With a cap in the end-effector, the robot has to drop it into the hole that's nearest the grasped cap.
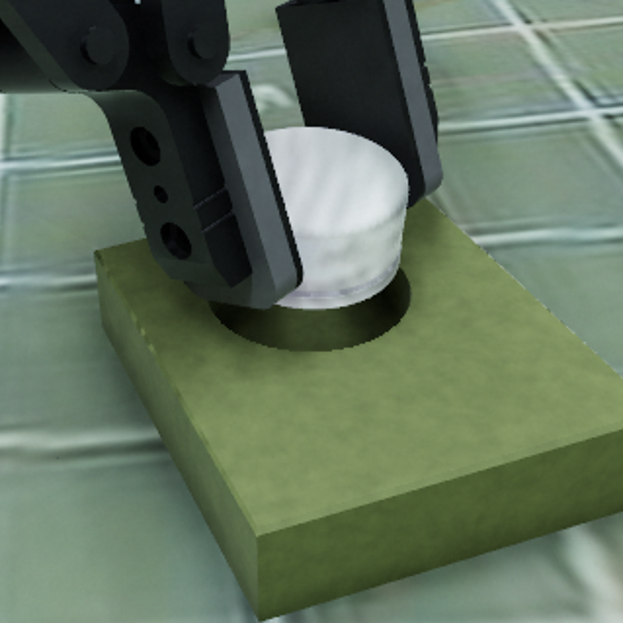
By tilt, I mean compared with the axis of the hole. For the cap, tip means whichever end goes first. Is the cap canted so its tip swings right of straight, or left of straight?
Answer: Left
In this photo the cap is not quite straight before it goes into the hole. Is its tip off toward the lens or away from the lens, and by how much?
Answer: Away from the lens, 4°
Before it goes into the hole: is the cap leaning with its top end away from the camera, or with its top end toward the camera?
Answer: toward
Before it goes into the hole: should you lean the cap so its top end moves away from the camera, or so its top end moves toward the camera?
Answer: away
